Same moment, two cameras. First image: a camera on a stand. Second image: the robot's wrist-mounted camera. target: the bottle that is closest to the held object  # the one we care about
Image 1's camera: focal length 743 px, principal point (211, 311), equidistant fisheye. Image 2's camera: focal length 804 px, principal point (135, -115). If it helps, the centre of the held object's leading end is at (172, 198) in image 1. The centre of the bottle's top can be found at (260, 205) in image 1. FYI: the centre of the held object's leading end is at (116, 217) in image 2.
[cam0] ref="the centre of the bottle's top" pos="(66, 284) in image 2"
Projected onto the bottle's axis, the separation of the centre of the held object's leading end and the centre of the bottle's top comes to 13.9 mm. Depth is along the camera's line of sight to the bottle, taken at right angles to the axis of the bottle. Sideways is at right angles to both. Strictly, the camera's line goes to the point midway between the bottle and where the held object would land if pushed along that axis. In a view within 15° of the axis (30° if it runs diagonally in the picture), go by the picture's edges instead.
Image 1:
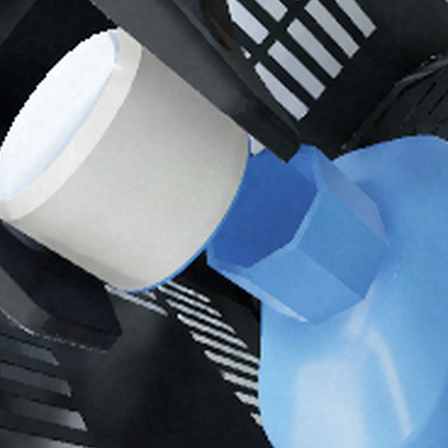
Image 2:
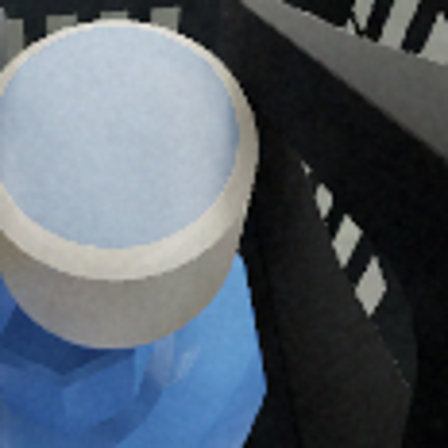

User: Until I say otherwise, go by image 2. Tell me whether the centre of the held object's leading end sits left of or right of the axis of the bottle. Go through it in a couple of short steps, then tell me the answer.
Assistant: Leading end at (116, 217), bottle at (66, 284)
Gap along the axis ≈ 13.9 mm
Pushed straight on, it lands at (116, 270)
Its miss has a component of 51.1 px right
Scale that way ≈ 7.64 px/mm
Offset = 51.1 / 7.64 = 6.7 mm
Answer: right
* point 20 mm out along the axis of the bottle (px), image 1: (168, 134)
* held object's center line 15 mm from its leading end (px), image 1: (90, 139)
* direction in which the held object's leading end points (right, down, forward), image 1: [0.68, 0.43, 0.59]
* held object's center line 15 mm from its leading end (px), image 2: (115, 156)
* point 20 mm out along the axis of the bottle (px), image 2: (58, 206)
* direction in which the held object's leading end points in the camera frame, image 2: [-0.01, 0.73, 0.68]
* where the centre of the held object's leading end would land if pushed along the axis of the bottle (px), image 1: (236, 243)
